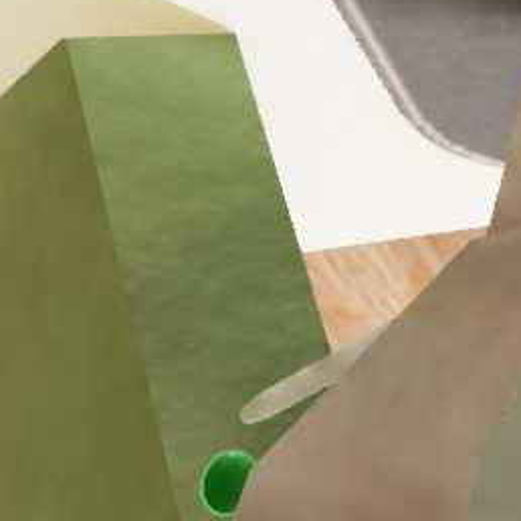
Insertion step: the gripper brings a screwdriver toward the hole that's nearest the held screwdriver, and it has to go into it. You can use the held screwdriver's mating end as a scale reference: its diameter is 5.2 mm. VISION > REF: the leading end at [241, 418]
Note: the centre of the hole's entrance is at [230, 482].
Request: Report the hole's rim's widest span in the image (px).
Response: 62 px
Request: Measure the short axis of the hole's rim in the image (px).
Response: 50 px
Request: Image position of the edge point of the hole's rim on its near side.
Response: [204, 496]
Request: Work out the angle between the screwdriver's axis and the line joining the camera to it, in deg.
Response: 34°
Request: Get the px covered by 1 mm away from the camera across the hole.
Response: 8.4
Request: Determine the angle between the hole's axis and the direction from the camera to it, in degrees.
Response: 31°
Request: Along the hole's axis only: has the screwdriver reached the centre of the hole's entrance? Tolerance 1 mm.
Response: No
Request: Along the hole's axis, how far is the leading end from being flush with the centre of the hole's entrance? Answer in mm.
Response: 9.2 mm
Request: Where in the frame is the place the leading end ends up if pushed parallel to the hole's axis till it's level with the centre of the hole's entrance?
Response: [200, 440]
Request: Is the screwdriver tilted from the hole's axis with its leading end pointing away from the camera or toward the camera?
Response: Toward
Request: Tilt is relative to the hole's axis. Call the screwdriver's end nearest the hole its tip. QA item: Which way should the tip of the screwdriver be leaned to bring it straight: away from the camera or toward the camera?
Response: The tip should be leaned 2° away from the camera.
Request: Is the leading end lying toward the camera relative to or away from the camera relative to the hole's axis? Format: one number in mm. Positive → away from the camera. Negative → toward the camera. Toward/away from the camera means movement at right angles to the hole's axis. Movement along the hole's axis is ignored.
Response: -2.0
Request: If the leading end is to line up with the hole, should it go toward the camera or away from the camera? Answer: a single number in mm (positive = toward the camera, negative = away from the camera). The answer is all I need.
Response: -2.0
